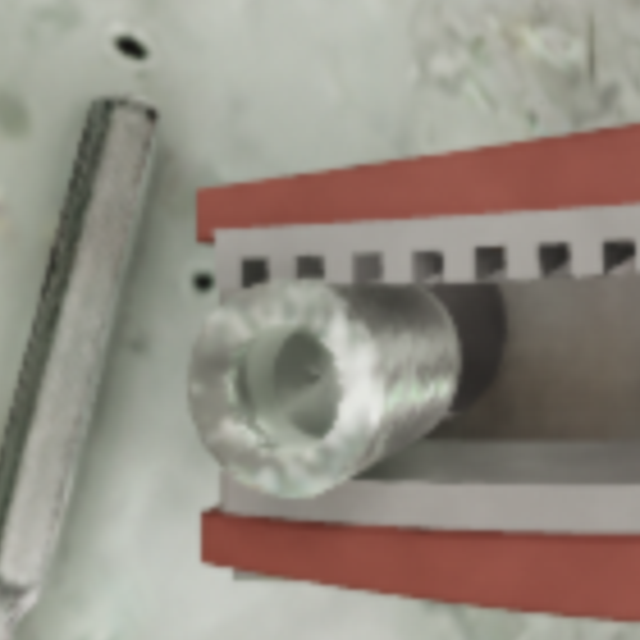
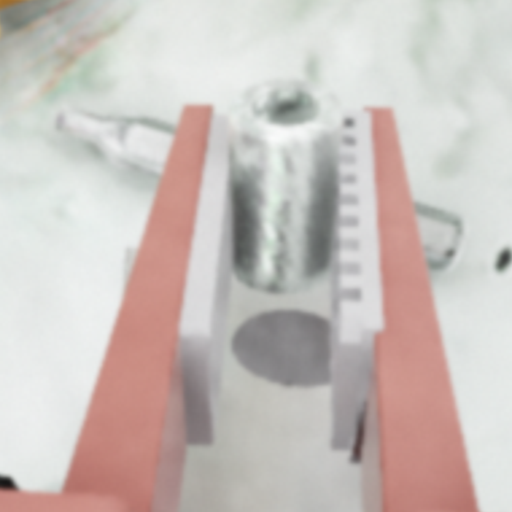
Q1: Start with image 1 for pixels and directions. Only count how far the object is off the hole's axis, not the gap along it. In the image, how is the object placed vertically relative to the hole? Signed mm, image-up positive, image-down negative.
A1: -3 mm

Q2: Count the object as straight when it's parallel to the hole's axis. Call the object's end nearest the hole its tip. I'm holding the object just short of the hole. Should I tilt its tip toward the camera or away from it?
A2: Toward the camera.

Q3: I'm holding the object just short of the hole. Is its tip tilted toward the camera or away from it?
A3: Away from the camera.

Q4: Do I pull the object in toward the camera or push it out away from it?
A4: Push it out away from the camera, 3 mm.

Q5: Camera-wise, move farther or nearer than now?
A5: Farther

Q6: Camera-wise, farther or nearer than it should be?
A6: Nearer

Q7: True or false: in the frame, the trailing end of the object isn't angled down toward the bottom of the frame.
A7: False

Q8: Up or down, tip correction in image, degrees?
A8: Down 5°

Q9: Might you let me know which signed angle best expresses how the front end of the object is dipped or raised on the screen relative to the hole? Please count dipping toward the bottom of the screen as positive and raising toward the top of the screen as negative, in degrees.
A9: -5°
